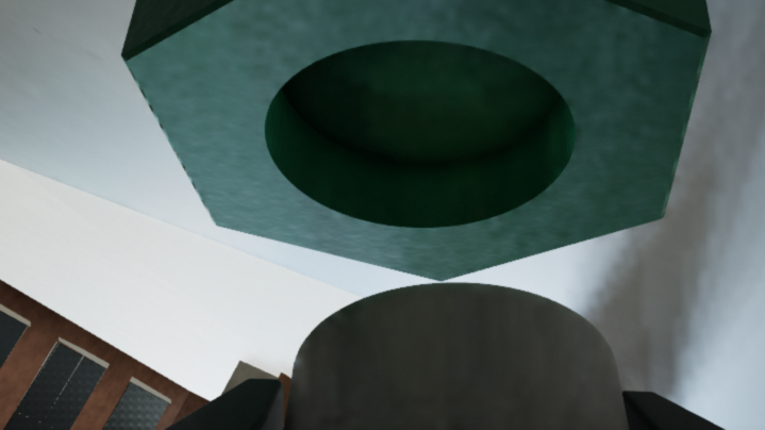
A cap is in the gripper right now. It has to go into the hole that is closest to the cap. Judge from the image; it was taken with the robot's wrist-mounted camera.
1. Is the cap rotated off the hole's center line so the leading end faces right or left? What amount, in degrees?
1.1° left
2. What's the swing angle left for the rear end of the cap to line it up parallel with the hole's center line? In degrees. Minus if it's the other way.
1.1
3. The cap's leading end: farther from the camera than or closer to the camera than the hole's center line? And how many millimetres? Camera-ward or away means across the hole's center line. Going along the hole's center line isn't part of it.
6.4 mm farther
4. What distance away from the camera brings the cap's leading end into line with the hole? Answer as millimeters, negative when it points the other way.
-6.4
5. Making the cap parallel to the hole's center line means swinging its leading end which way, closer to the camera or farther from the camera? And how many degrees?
8.8° closer
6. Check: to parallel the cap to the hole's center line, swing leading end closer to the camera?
Yes
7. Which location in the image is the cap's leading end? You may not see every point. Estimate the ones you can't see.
(454, 367)
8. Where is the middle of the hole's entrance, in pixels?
(419, 148)
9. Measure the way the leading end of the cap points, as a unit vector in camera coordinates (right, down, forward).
[0.04, -0.75, 0.66]
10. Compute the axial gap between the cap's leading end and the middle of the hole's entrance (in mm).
27.4
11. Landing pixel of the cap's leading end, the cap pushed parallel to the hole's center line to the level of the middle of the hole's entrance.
(457, 176)
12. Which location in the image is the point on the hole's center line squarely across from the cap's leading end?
(410, 344)
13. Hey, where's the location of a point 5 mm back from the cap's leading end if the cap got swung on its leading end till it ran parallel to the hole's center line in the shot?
(453, 407)
